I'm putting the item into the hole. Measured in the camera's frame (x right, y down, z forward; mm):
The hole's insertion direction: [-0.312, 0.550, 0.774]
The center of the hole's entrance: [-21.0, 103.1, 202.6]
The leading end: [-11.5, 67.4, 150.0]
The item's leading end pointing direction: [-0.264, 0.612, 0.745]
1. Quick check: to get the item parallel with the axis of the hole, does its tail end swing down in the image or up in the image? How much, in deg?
Down, 4°
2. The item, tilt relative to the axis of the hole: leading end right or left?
Right
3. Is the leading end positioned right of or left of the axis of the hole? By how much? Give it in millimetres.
Left, 10.8 mm
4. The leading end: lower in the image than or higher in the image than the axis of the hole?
Lower
